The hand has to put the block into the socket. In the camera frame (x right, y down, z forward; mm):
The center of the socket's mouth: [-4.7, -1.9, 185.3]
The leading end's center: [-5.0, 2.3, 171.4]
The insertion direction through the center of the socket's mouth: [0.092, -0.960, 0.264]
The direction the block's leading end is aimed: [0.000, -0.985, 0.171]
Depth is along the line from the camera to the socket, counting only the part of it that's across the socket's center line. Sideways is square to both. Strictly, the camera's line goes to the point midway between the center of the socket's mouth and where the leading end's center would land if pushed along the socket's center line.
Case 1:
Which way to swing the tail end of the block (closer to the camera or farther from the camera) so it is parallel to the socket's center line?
closer

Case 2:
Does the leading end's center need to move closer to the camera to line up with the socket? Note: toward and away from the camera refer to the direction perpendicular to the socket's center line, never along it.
no

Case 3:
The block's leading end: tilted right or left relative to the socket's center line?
left
